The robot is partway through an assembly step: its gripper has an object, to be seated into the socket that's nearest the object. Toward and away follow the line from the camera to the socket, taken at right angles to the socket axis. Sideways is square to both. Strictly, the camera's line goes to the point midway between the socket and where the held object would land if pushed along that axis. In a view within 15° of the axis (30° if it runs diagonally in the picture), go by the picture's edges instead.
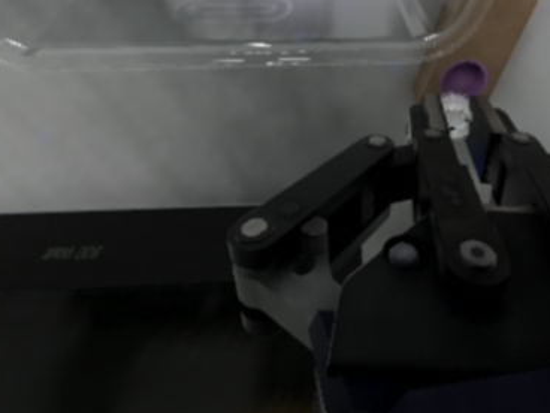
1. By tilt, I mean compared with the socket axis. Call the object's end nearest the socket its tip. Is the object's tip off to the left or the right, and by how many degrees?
The right, 12°
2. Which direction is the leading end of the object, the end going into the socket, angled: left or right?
right
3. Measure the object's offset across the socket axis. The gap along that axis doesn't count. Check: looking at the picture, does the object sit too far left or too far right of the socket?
Too far left
